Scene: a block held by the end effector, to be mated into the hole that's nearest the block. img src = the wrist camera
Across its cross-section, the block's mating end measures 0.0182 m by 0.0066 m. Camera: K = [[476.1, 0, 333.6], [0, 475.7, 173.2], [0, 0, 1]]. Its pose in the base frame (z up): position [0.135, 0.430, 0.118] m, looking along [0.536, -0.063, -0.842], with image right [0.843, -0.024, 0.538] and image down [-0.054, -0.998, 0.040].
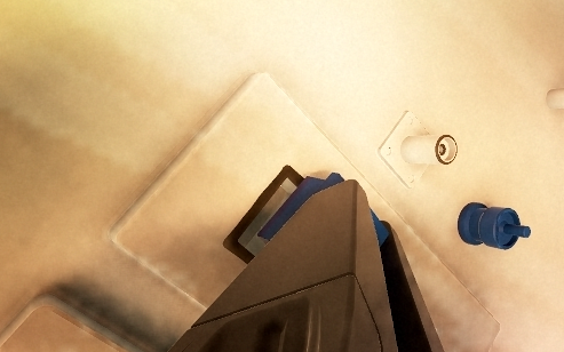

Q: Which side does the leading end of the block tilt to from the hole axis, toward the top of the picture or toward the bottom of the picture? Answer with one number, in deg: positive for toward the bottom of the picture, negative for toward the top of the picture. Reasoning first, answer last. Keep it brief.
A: Leading end at (290, 213)
10 mm back along its center line: (316, 222)
If it were straight, that would be at (312, 218)
The difference has a component of 2.3 px toward the bottom of the picture
At about 4.68 px/mm, that's 2.3 / 4.68 = 0.5 mm
Its tail end leans asin(0.5 / 10) = 3° that way, so its leading end points toward the top of the picture
So: -3

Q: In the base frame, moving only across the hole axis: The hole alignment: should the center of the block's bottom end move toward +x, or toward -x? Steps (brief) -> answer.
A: Move toward the bottom of the picture ≈ 1.9 mm, along [-0.32, -0.95, 0.00]
Move further from the camera ≈ -1.8 mm, along [0.95, -0.32, 0.00]
x: 1.9 × -0.32 + -1.8 × 0.95 = -2.3 mm
So: -x

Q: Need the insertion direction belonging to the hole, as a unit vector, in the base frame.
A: [0.00, 0.00, -1.00]

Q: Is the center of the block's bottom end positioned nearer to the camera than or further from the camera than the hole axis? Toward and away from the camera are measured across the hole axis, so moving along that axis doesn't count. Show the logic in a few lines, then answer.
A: Leading end at (290, 213), hole at (273, 217)
Gap along the axis ≈ 4.6 mm
Pushed straight in, it lands at (282, 211)
Its miss has a component of 6.6 px further from the camera
Scale that way ≈ 3.76 px/mm
Offset = 6.6 / 3.76 = 1.8 mm
So: further

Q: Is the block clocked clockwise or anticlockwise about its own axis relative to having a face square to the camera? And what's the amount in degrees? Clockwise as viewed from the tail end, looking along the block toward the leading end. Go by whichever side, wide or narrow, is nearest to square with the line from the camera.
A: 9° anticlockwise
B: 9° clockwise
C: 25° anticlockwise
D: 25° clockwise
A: D

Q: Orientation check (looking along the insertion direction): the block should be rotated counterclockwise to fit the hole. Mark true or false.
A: True

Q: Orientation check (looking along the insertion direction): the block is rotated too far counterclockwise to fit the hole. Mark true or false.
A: False

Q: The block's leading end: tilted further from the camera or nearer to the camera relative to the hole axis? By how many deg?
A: nearer, 7°

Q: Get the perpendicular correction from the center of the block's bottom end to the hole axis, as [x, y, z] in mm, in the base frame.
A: [-2.3, -1.2, 0.0]
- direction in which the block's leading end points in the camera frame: [-0.62, -0.12, 0.78]
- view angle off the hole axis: 26°
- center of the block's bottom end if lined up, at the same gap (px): (282, 219)
